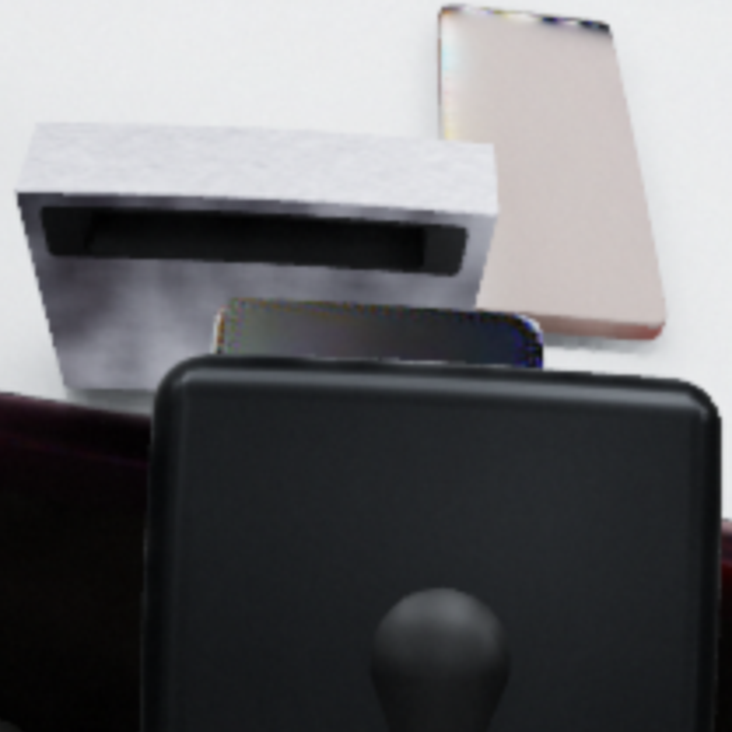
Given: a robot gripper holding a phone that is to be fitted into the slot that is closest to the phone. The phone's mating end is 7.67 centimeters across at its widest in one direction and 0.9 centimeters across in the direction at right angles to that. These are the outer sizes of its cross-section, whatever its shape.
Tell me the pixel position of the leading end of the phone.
(380, 312)
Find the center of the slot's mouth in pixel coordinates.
(251, 238)
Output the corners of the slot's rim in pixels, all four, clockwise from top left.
(77, 211), (429, 228), (421, 269), (84, 253)
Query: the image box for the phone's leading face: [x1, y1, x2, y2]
[226, 293, 534, 332]
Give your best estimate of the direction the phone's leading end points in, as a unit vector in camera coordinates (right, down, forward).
[0.02, -0.94, 0.34]
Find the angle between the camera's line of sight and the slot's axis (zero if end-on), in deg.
47°
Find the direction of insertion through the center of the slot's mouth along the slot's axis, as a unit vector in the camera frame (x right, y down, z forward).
[0.00, -0.89, 0.45]
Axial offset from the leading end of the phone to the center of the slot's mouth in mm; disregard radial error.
13 mm
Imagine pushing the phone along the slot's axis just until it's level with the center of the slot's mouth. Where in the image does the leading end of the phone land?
(381, 272)
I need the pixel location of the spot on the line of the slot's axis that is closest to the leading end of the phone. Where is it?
(246, 278)
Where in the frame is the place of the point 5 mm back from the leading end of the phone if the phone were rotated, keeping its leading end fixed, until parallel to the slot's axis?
(380, 328)
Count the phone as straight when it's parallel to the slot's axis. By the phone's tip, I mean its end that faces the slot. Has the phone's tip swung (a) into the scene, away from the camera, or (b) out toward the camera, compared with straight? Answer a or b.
b
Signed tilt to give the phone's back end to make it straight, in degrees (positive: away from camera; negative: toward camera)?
-7°
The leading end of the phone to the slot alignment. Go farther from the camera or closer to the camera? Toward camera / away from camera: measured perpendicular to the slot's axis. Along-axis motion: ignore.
closer
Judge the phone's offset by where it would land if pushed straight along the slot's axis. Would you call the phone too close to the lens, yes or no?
No
